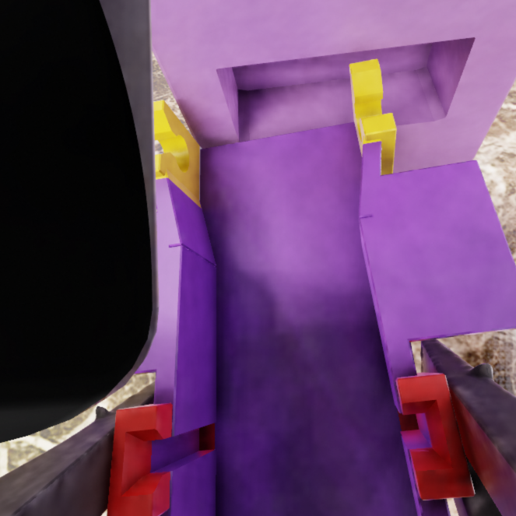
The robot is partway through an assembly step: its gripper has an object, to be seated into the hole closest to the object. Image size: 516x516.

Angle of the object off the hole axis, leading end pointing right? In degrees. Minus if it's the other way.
0

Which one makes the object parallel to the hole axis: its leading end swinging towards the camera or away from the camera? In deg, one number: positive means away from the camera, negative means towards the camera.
5

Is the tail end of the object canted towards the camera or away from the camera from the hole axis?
away

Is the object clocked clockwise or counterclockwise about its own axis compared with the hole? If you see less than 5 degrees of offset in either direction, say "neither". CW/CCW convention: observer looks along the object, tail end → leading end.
counterclockwise

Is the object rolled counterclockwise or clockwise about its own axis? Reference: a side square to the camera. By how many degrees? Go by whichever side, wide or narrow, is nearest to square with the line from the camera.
10 degrees counterclockwise

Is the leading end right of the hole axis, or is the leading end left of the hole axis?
left

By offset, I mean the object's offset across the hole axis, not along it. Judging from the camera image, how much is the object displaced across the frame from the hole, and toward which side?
21 mm toward the left
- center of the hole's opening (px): [343, 97]
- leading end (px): [267, 113]
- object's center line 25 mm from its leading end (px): [275, 202]
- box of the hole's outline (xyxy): [215, 37, 475, 144]
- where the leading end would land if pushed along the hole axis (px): [266, 103]
